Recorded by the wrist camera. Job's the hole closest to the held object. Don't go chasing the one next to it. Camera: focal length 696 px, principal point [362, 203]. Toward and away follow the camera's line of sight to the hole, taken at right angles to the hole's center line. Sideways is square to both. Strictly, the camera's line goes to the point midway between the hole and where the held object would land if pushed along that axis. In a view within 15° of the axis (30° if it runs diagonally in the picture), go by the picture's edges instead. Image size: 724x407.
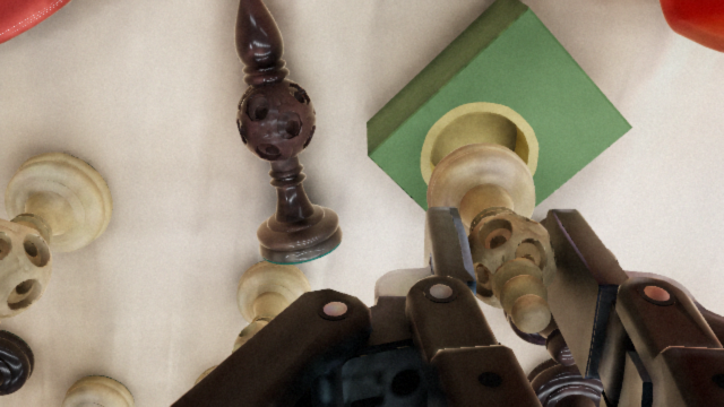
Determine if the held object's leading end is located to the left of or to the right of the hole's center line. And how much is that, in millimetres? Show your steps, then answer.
Leading end at [479, 190], hole at [479, 158]
Gap along the axis ≈ 23.1 mm
Pushed straight in, it lands at [467, 162]
Its miss has a component of 12.3 px left
Scale that way ≈ 3.29 px/mm
Offset = 12.3 / 3.29 = 3.7 mm
=> 3.7 mm left
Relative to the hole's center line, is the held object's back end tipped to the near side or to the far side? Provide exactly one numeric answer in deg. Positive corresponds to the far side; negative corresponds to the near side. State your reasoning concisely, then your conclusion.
If it were straight, the held object would be seen about 24° from end-on
It's seen about 25° from end-on
Its back end leans 25 - 24 = 1° to the far side, so its leading end points to the near side
=> 1
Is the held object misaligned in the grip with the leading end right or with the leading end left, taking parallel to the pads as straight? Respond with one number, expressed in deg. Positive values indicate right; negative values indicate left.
0
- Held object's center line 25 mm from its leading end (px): [494, 230]
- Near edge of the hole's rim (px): [460, 115]
